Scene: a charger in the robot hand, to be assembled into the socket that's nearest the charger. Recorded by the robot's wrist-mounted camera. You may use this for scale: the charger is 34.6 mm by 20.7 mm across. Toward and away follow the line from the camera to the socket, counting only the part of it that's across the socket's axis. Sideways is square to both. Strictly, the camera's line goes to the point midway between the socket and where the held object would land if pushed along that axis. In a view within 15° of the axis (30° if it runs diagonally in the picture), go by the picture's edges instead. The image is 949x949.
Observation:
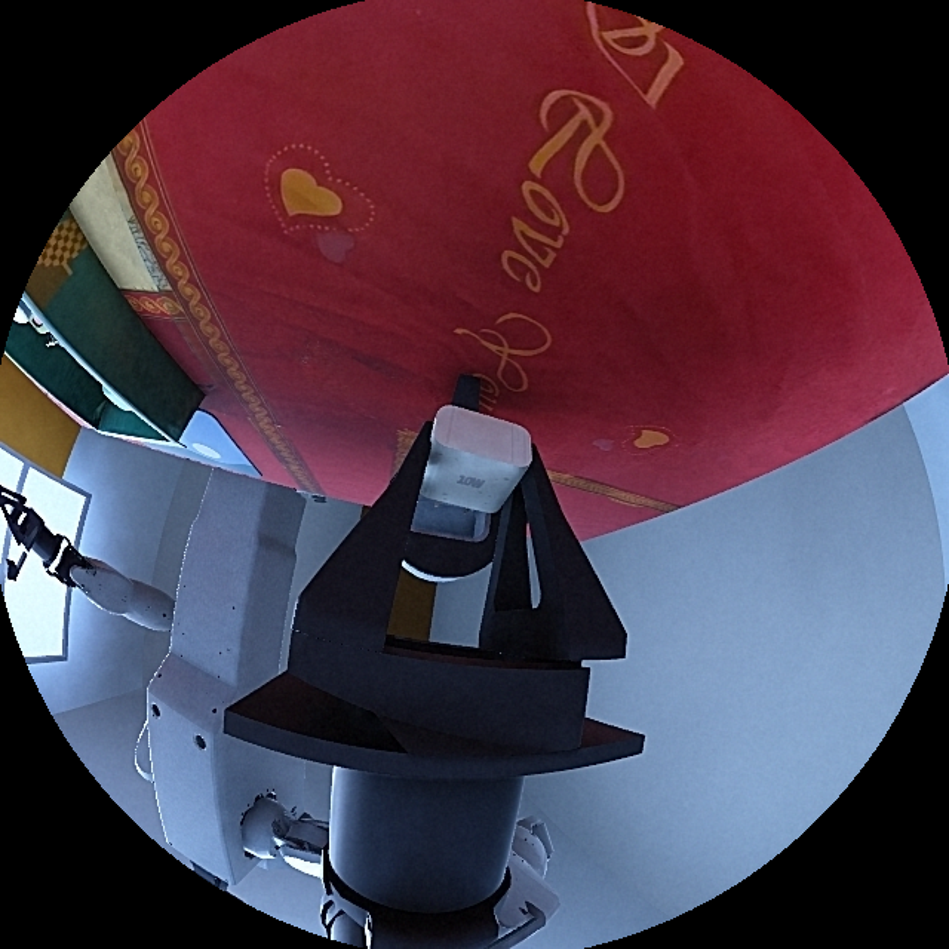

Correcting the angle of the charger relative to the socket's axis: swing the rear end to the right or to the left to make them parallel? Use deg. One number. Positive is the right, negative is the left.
-1
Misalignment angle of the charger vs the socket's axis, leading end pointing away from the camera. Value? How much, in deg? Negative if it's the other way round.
-18
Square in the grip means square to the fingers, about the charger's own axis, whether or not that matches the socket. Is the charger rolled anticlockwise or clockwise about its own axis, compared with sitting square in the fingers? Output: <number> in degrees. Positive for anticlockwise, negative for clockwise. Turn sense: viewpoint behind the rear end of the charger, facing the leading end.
-1
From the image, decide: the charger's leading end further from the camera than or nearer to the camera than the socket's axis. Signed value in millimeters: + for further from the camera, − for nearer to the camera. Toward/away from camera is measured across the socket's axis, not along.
-0.2
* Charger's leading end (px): [451, 505]
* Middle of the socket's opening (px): [448, 511]
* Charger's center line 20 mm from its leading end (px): [463, 479]
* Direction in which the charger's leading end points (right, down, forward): [-0.30, 0.59, 0.75]
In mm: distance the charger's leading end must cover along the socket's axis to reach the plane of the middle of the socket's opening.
Hard to tell at this size: probably 0 to 16 mm. A closer look would settle it.
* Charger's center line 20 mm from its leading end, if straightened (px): [457, 491]
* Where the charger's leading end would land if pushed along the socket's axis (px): [448, 511]
